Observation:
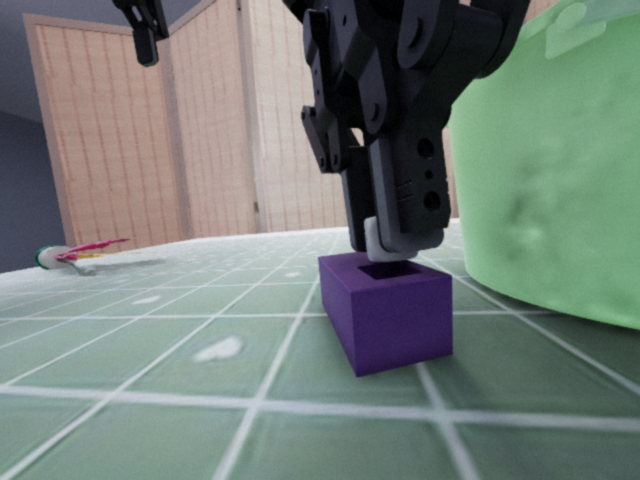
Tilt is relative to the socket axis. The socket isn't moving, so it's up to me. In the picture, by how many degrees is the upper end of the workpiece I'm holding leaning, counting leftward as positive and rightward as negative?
4°

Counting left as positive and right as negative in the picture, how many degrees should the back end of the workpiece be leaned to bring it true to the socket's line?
-4°

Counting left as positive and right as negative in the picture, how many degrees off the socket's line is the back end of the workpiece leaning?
4°

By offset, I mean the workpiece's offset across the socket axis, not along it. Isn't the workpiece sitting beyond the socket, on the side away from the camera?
Yes

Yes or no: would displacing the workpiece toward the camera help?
Yes

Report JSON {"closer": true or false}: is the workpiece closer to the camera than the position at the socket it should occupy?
{"closer": false}

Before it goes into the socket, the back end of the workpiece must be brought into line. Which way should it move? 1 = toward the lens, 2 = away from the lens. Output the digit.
1

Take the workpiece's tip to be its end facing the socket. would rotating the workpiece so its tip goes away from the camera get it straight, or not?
yes

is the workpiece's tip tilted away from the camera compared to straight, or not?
no

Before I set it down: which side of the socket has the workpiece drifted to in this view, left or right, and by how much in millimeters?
Right, 1.7 millimeters

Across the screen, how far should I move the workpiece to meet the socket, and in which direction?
1.7 mm to the left

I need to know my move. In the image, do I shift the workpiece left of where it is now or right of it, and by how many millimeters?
Left of it, 1.7 mm
